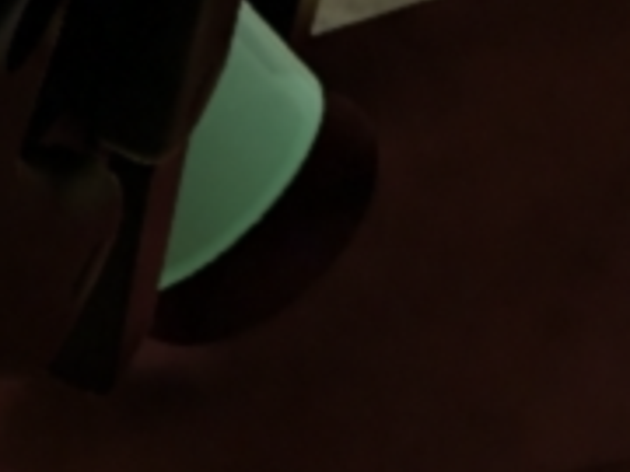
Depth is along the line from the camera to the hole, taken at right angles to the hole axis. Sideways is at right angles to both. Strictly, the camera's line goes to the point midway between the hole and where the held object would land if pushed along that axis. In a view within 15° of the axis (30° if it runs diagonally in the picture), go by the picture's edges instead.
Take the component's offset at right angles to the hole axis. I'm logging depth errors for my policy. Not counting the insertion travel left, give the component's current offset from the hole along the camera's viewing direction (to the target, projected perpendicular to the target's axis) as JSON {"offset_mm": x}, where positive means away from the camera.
{"offset_mm": -3.3}
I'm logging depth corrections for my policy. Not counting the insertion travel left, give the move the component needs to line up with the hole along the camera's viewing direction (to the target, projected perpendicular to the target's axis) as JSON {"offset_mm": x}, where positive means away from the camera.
{"offset_mm": 3.3}
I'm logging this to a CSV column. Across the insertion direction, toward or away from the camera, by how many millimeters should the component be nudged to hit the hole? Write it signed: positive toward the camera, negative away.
-3.3
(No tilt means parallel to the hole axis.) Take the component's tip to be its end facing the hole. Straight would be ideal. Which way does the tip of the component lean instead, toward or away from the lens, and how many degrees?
Toward the lens, 13°
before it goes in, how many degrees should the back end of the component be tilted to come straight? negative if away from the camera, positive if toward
+13°
